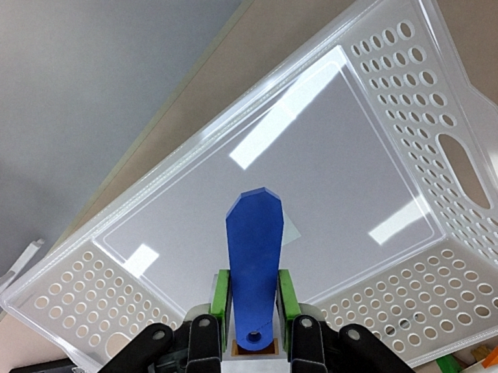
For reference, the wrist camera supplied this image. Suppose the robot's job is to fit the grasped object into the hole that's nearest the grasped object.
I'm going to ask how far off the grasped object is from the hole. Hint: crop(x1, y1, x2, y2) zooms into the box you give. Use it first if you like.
crop(170, 223, 320, 373)
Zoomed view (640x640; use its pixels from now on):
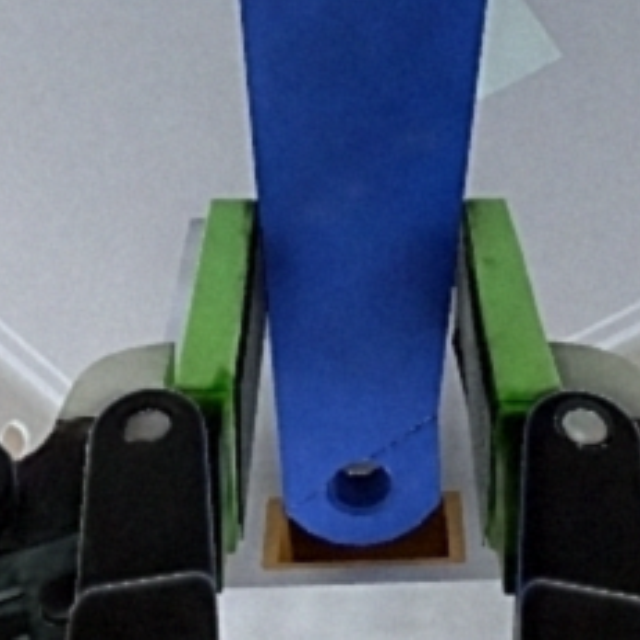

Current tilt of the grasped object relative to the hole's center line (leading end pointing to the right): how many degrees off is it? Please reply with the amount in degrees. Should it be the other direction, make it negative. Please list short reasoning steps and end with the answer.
Leading end at (361, 524)
50 mm back along its center line: (360, 269)
If it were straight, that would be at (331, 286)
The difference has a component of 31.6 px to the right
At about 7.02 px/mm, that's 31.6 / 7.02 = 4.5 mm
Its back end leans asin(4.5 / 50) = 5° that way, so its leading end points to the left
Final answer: -5

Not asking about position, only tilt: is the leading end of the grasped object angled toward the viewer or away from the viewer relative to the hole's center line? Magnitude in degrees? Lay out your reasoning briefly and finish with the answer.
Leading end at (361, 524)
50 mm back along its center line: (360, 269)
If it were straight, that would be at (331, 286)
The difference has a component of 14.2 px away from the viewer
At about 5.29 px/mm, that's 14.2 / 5.29 = 2.7 mm
Its back end leans asin(2.7 / 50) = 3° that way, so its leading end points toward the viewer
Final answer: toward, 3°

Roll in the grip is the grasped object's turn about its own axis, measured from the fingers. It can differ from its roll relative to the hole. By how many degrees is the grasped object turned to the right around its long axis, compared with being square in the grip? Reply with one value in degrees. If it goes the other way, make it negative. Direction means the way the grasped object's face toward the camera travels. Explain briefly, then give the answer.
Across its leading end, its midline runs from (326, 525) to (395, 523)
Square in the fingers, that would run from (326, 524) to (395, 524)
So it's rolled about 2° to the right
Final answer: 2

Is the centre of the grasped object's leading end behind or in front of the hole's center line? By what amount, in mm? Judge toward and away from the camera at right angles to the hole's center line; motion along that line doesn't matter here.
in front, 0.3 mm

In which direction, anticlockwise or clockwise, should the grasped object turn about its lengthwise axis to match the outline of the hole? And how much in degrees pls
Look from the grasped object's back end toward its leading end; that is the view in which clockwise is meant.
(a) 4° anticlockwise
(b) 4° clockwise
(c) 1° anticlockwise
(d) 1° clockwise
b

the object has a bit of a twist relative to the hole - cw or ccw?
ccw
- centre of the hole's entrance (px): (363, 529)
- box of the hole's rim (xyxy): [277, 496, 449, 563]
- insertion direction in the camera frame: [0.09, 0.92, 0.38]
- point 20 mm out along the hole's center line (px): (352, 441)
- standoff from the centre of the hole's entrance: 1.7 mm
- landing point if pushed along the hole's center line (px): (361, 531)
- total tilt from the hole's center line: 6°
